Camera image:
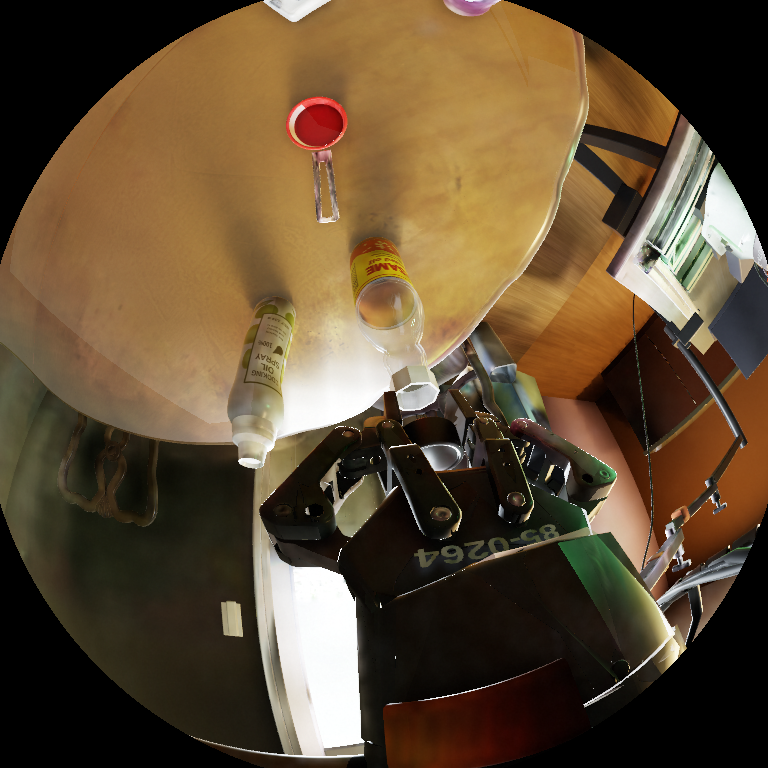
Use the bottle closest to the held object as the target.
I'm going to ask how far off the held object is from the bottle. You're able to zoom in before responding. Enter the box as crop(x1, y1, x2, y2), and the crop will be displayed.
crop(340, 360, 490, 510)
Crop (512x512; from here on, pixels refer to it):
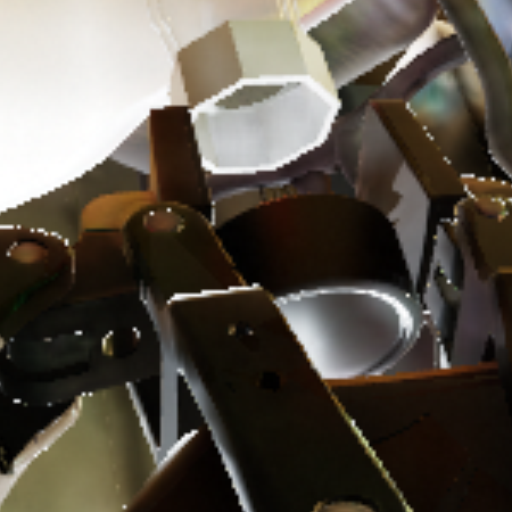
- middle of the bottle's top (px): (260,127)
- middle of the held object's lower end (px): (294,260)
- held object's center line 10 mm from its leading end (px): (304,310)
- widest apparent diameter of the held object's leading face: 212 px
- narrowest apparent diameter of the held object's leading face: 123 px
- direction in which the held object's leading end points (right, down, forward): [-0.08, -0.67, 0.74]
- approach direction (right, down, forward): [-0.15, -0.76, 0.63]
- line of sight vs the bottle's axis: 55°
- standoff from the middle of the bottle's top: 2.82 cm
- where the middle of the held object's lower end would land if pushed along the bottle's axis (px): (257,125)
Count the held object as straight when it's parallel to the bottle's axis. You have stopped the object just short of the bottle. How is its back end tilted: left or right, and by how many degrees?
Left, 2°
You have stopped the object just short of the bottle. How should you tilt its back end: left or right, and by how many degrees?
Right, 2°
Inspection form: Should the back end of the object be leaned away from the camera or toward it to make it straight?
The back end should be leaned 9° away from the camera.
